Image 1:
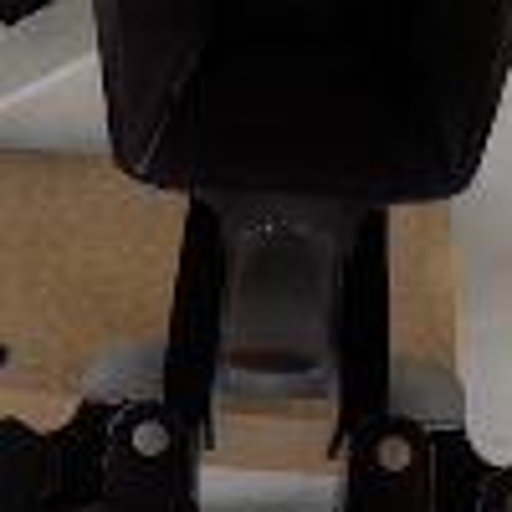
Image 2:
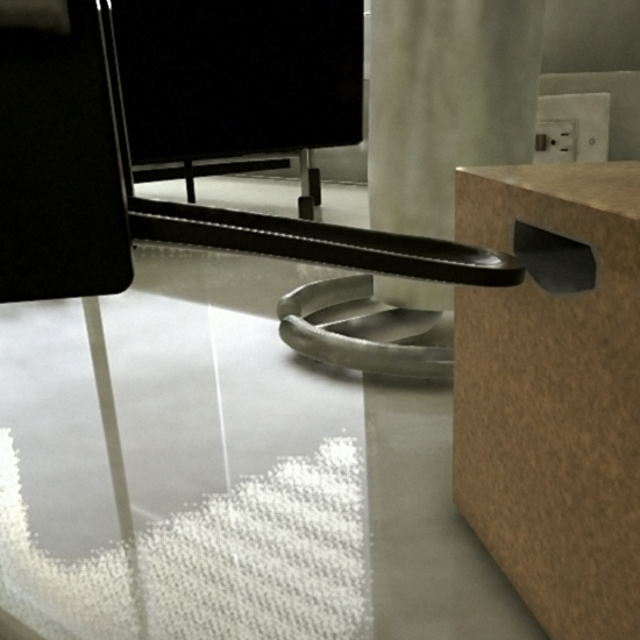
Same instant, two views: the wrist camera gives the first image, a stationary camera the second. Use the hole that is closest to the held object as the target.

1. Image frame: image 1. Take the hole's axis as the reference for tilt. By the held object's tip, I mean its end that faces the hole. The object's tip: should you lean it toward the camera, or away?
toward
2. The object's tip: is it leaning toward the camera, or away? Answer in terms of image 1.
away
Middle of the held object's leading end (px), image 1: (267, 368)
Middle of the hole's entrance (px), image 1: (270, 378)
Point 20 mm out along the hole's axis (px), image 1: (274, 341)
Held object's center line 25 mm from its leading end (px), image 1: (269, 332)
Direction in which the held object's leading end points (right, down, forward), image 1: [-0.04, 0.50, 0.87]
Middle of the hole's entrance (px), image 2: (550, 262)
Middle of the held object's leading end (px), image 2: (518, 267)
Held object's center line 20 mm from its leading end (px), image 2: (386, 256)
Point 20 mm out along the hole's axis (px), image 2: (421, 271)
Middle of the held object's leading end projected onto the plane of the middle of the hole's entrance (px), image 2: (553, 264)
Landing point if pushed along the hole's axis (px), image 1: (266, 378)
